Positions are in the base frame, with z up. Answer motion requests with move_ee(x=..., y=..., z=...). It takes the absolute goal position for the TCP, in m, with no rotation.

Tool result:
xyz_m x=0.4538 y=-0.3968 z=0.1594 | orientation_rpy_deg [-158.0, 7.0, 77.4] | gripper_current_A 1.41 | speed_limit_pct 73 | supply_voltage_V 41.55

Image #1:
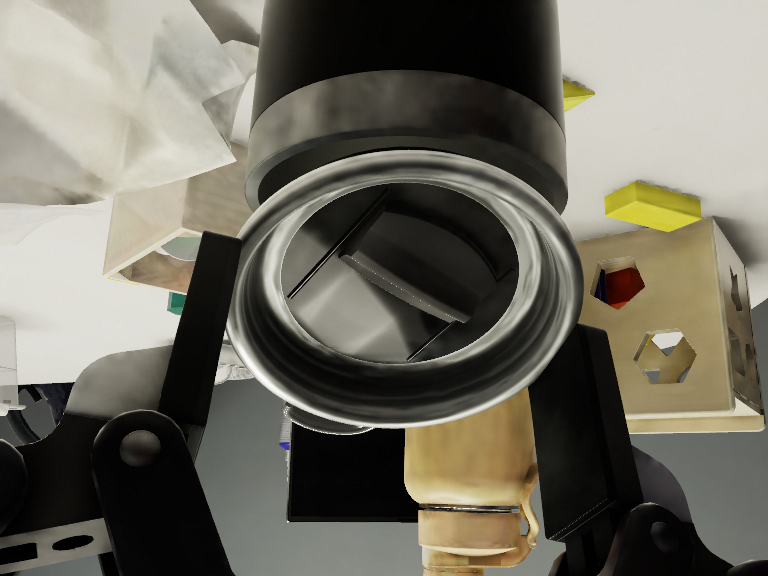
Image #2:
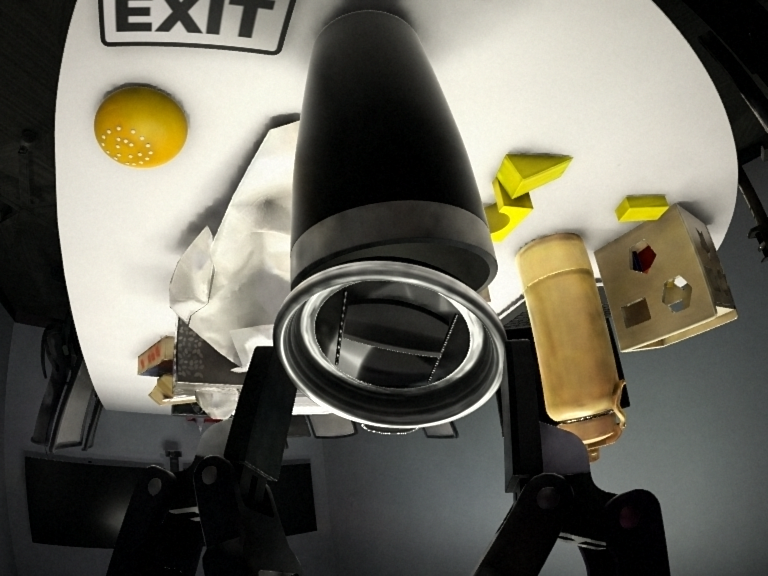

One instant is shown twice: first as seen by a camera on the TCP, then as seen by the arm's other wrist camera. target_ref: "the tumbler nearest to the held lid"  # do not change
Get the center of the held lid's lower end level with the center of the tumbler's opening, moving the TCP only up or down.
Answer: move_ee(x=0.4538, y=-0.3968, z=0.1411)

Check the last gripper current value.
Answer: 1.41 A

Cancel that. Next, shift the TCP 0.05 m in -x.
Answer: move_ee(x=0.4038, y=-0.3968, z=0.1594)
